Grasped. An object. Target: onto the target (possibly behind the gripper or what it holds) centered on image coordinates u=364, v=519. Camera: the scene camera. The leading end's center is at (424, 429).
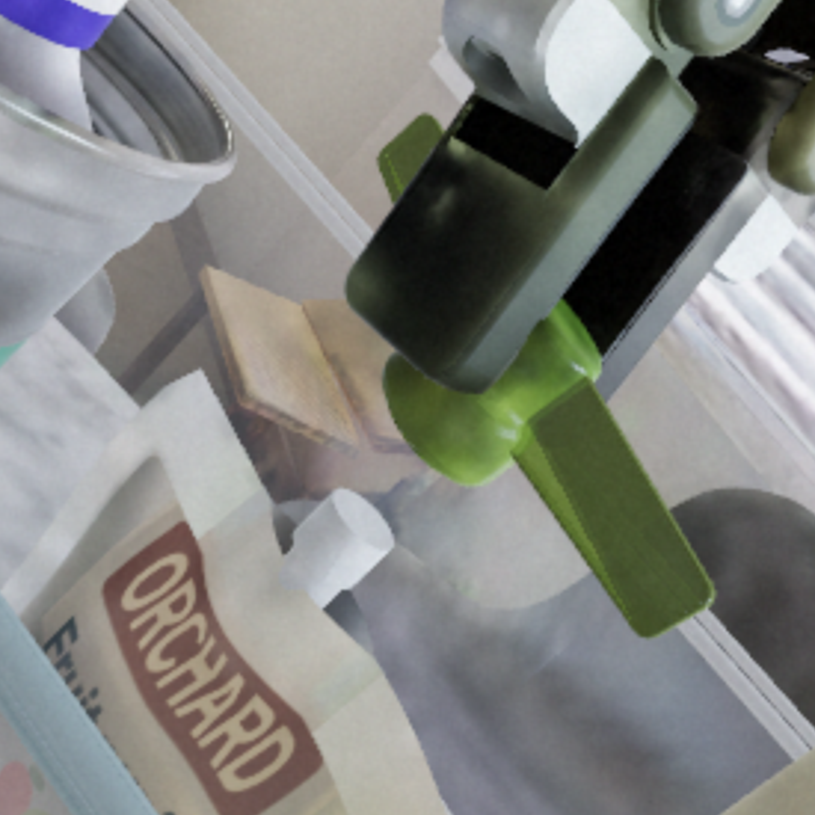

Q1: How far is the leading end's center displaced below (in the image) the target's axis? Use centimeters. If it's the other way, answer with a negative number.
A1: -0.2
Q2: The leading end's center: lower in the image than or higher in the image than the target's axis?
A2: higher
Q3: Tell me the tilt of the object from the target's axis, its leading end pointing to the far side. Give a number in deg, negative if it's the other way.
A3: 5
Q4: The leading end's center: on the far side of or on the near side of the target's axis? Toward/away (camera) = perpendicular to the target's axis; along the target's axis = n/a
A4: near side
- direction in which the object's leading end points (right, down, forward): [-0.74, 0.55, 0.39]
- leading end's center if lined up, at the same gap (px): (445, 439)
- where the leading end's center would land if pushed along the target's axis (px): (342, 511)
